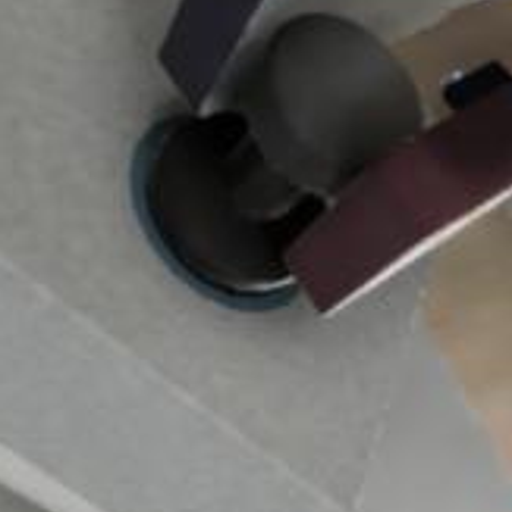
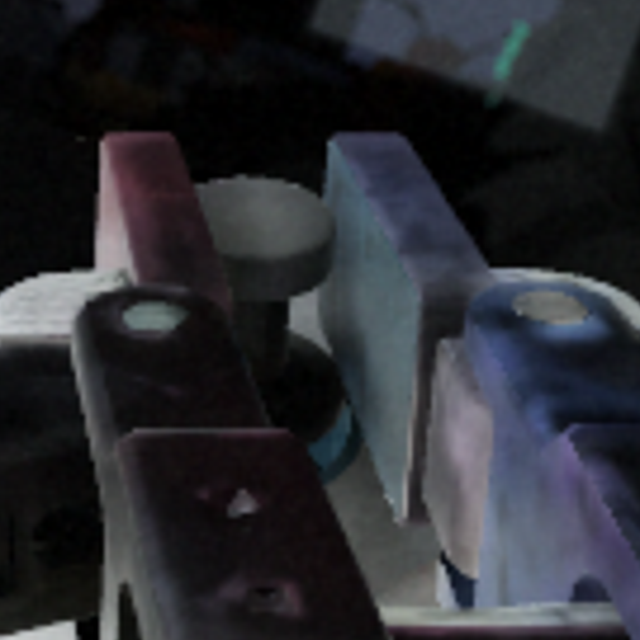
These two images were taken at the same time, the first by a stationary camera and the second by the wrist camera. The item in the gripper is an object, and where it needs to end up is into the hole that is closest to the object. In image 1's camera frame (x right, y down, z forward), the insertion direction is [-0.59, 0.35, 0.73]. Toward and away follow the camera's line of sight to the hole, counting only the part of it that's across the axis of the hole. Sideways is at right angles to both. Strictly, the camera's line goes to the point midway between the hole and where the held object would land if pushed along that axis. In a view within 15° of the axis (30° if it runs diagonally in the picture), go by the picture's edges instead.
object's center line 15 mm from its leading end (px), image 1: x=308, y=133
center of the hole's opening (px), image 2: x=246, y=412
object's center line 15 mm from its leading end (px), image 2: x=250, y=275

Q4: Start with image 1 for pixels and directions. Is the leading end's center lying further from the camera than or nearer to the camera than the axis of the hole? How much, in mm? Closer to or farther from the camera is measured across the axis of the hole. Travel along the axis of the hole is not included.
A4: 0.5 mm nearer
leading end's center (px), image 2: x=244, y=399
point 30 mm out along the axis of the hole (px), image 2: x=257, y=183
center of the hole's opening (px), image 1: x=229, y=209
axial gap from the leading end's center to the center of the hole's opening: 1.5 mm
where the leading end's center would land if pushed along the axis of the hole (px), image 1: x=227, y=212
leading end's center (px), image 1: x=235, y=206
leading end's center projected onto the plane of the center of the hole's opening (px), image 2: x=244, y=409
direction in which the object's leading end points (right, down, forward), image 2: [0.03, 0.90, 0.44]

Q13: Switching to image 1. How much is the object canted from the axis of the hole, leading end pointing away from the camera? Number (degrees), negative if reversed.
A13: +8

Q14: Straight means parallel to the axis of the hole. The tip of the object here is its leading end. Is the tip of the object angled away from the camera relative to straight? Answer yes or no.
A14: yes
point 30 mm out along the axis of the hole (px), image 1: x=436, y=38

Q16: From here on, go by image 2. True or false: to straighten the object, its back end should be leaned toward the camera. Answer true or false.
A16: true
